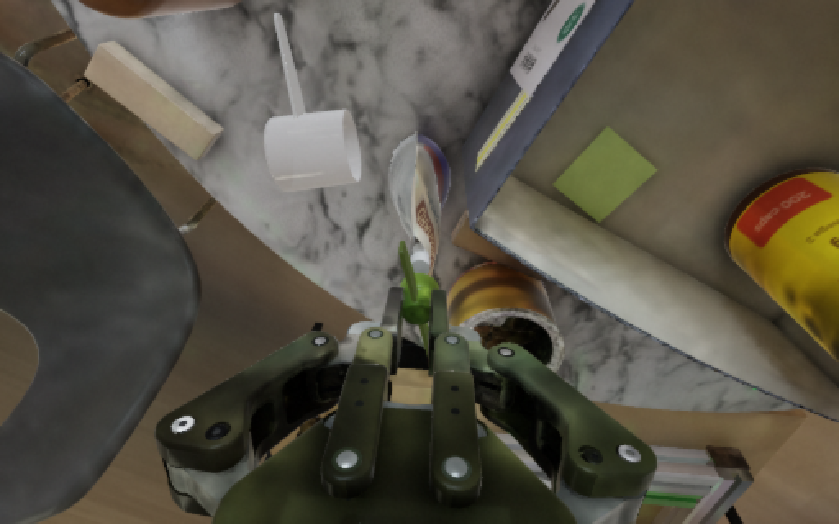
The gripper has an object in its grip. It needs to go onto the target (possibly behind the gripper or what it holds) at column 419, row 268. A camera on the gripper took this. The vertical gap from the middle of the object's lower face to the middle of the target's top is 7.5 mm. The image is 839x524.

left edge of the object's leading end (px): x=401, y=284
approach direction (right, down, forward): [0.04, -0.55, 0.83]

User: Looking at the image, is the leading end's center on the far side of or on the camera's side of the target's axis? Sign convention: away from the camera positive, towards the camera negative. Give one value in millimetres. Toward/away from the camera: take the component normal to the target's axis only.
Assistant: 4.5

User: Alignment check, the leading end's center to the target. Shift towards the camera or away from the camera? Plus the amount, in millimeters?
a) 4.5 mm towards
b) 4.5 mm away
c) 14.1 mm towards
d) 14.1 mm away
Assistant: a
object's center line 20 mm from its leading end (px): x=417, y=314
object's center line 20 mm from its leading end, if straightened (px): x=417, y=313
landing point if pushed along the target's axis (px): x=420, y=276
